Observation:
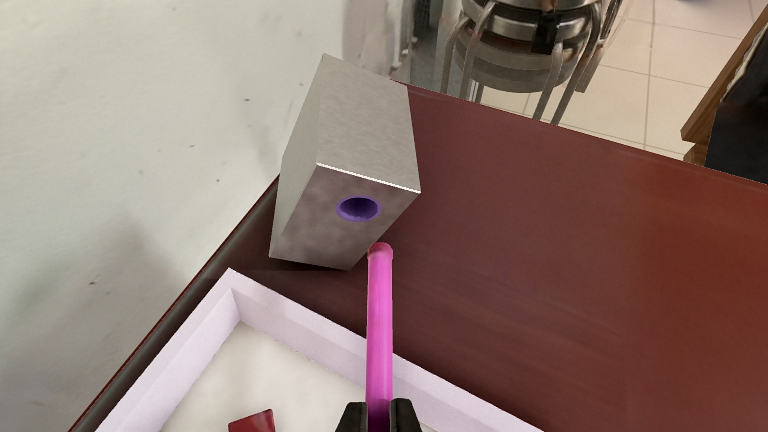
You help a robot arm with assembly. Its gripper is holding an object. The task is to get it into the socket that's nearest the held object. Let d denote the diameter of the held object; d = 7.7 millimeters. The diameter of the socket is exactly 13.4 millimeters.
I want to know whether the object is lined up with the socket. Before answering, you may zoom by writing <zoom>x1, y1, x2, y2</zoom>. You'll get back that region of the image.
<zoom>260, 120, 490, 350</zoom>
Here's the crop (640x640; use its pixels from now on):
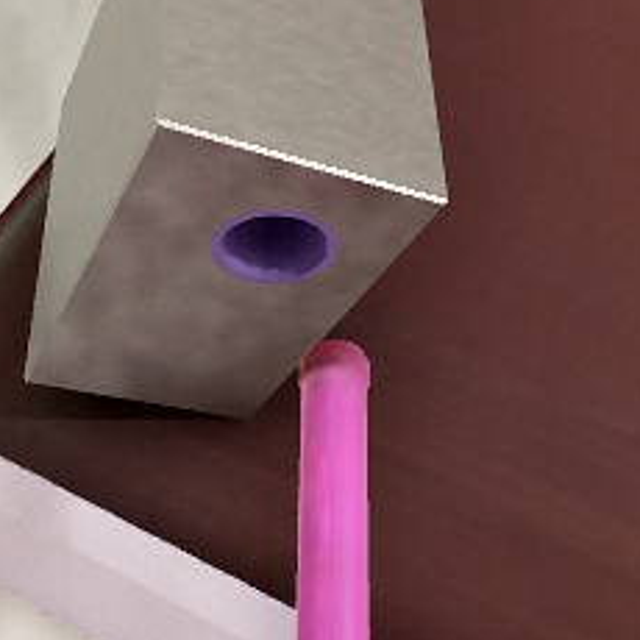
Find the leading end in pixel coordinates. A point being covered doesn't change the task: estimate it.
(334, 351)
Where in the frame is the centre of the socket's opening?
(274, 248)
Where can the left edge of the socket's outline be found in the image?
(219, 250)
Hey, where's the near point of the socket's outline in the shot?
(272, 215)
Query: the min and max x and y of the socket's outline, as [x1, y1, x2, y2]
[219, 215, 328, 279]
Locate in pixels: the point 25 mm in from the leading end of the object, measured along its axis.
(332, 575)
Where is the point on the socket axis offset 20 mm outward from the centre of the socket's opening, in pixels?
(276, 393)
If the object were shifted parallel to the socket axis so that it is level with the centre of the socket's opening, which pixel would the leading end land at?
(328, 235)
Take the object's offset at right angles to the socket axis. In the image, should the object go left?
Yes
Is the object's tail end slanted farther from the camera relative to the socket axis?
yes
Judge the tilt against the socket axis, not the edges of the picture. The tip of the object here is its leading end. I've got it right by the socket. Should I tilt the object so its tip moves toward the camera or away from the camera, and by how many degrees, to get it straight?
Tip away from the camera, 5°
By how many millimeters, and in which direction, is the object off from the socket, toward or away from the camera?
2.5 mm toward the camera
